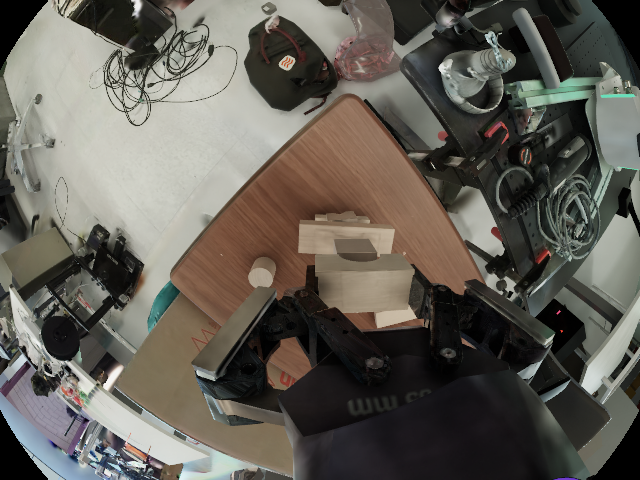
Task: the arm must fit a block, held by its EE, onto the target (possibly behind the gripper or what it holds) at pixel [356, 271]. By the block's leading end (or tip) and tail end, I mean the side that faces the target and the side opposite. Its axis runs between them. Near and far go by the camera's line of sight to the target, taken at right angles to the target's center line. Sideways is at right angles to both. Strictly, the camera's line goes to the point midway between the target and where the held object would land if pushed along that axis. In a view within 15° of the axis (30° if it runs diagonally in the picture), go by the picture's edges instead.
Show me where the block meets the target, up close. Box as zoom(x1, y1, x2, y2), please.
zoom(290, 200, 430, 340)
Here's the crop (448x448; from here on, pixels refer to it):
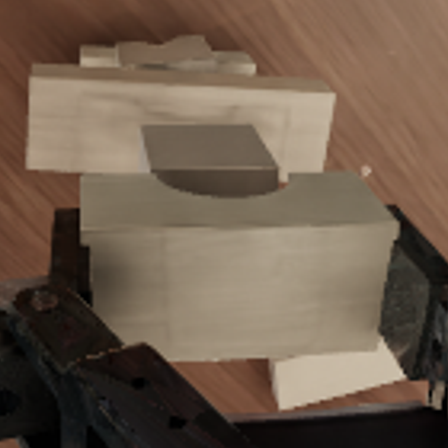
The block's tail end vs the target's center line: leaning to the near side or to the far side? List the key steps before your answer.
Leading end at (217, 233)
20 mm back along its center line: (233, 274)
If it were straight, that would be at (234, 279)
The difference has a component of 4.7 px to the near side
At about 4.16 px/mm, that's 4.7 / 4.16 = 1.1 mm
Its tail end leans asin(1.1 / 20) = 3° that way, so its leading end points to the far side
So: near side
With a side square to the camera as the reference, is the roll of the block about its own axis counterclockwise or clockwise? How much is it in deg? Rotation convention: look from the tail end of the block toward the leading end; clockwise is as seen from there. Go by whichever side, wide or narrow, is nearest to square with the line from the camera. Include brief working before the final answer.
Across its leading end, its midline runs from (80, 235) to (347, 229)
Square to the camera, that would run from (90, 281) to (343, 182)
So it's rolled about 23° clockwise
So: clockwise, 23°
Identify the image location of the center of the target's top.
(213, 230)
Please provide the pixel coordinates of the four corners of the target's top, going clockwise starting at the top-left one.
(149, 169), (281, 166), (270, 284), (146, 289)
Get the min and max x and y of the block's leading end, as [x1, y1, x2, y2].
[79, 170, 354, 293]
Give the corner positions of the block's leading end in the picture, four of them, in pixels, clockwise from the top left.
(79, 172), (354, 170), (340, 285), (80, 293)
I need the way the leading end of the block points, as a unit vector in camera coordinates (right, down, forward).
[-0.02, -0.29, 0.96]
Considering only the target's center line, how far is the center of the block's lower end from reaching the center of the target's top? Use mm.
2.5 mm
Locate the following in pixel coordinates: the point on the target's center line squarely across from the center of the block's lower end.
(214, 235)
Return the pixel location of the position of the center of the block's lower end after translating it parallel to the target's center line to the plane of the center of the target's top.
(216, 228)
